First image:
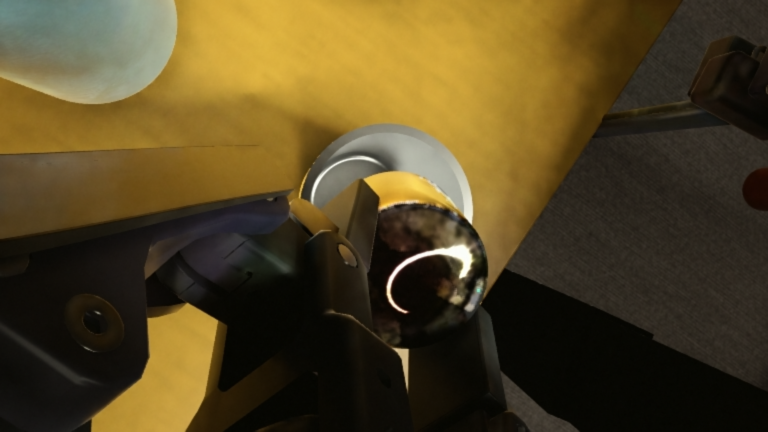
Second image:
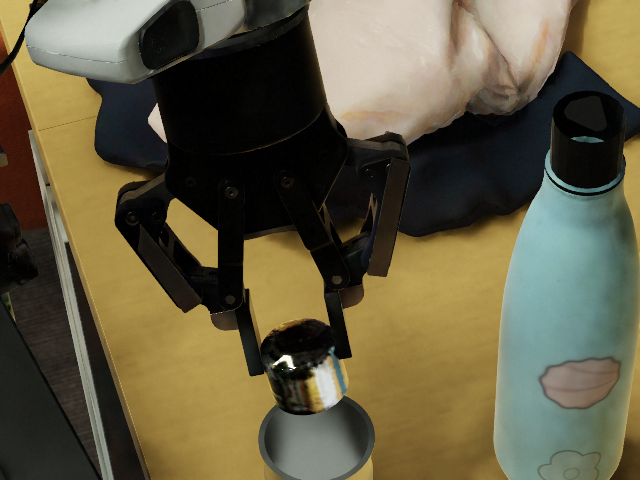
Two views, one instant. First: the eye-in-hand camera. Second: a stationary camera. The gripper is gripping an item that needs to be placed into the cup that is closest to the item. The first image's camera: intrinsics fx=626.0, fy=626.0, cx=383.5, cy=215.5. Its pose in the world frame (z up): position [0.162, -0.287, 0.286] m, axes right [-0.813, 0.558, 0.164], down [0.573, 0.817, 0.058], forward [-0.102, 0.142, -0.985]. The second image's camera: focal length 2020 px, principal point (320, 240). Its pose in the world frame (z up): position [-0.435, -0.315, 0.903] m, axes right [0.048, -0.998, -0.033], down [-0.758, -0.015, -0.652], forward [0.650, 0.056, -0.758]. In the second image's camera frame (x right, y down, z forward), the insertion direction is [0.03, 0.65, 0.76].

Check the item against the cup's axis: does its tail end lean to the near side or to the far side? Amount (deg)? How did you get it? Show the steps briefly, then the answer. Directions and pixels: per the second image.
Leading end at (310, 388)
30 mm back along its center line: (296, 343)
If it were straight, that would be at (308, 351)
The difference has a component of 10.0 px to the far side
At about 1.67 px/mm, that's 10.0 / 1.67 = 6.0 mm
Its tail end leans asin(6.0 / 30) = 12° that way, so its leading end points to the near side
So: 12° to the far side
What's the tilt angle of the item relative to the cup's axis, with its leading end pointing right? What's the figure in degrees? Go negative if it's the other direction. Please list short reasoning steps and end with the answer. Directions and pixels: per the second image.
Leading end at (310, 388)
30 mm back along its center line: (296, 343)
If it were straight, that would be at (308, 351)
The difference has a component of 11.3 px left
At about 2.11 px/mm, that's 11.3 / 2.11 = 5.4 mm
Its tail end leans asin(5.4 / 30) = 10° that way, so its leading end points right
So: 10
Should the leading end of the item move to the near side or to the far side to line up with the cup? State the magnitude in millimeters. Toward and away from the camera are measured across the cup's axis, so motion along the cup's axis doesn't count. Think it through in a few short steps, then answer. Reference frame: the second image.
Leading end at (310, 388), cup at (316, 438)
Gap along the axis ≈ 32.7 mm
Pushed straight in, it lands at (313, 428)
Its miss has a component of 10.4 px to the far side
Scale that way ≈ 1.66 px/mm
Offset = 10.4 / 1.66 = 6.3 mm
So: 6.3 mm to the near side
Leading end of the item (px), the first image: (393, 236)
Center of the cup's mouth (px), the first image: (387, 211)
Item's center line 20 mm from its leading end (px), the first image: (404, 264)
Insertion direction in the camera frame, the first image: [-0.16, -0.06, 0.98]
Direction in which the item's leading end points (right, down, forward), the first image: [-0.12, -0.32, 0.94]
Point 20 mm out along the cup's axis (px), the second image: (315, 414)
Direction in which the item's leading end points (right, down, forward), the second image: [0.22, 0.77, 0.60]
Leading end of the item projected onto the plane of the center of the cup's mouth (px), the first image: (375, 227)
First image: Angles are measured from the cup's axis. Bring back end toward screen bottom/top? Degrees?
Toward screen top, 15°
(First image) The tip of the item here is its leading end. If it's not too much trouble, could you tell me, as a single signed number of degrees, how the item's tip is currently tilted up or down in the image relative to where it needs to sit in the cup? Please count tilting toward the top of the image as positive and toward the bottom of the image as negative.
+15°
